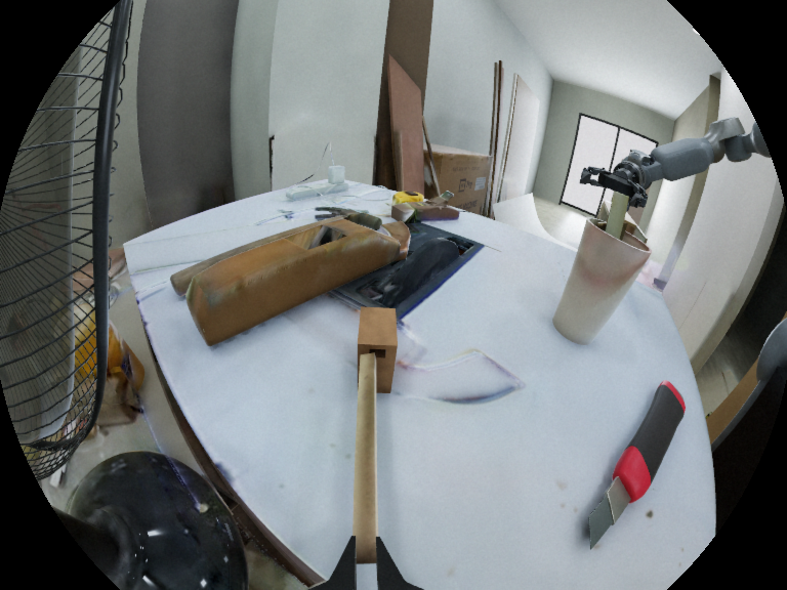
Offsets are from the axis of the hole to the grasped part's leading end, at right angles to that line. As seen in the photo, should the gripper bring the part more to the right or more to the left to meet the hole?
It should bring it more to the right.

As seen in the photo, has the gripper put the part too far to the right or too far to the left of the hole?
It has put it too far to the left.

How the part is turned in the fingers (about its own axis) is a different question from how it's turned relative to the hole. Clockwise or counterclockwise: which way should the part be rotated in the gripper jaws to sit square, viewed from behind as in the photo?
Clockwise

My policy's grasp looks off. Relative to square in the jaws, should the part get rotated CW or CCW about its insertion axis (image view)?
CW

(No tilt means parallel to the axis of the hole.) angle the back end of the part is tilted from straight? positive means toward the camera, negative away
+3°

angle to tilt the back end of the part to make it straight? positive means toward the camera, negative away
-3°

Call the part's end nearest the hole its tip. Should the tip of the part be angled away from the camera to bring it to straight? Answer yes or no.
no

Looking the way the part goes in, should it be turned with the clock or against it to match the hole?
With it
